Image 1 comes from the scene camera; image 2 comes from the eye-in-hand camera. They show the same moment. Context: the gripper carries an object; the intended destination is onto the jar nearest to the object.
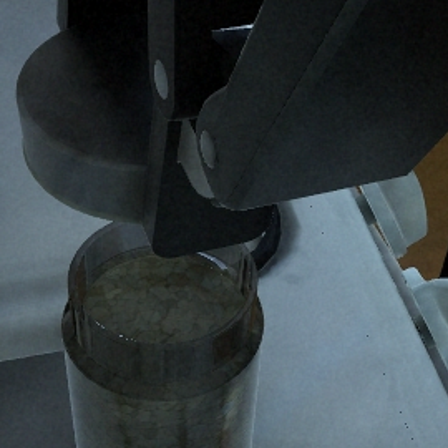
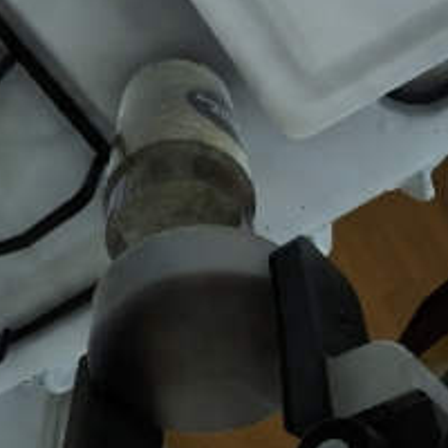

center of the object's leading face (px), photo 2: (203, 317)
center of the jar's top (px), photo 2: (179, 240)
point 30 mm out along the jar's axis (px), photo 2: (181, 323)
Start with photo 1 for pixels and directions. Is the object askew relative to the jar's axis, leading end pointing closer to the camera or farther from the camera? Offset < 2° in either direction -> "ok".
ok
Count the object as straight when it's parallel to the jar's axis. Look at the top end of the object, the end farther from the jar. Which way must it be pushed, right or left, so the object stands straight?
Right
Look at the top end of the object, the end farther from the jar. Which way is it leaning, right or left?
Left
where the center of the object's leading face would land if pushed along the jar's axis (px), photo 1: (154, 255)
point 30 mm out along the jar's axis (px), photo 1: (163, 170)
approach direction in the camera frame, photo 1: [-0.18, 0.67, 0.72]
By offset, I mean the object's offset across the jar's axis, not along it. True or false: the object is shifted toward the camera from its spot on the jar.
False
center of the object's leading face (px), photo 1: (151, 139)
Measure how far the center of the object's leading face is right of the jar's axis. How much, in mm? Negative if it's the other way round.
-2.1
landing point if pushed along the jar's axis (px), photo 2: (196, 226)
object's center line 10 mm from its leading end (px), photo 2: (205, 351)
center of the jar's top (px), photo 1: (164, 275)
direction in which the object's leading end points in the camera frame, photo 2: [-0.01, -0.53, 0.85]
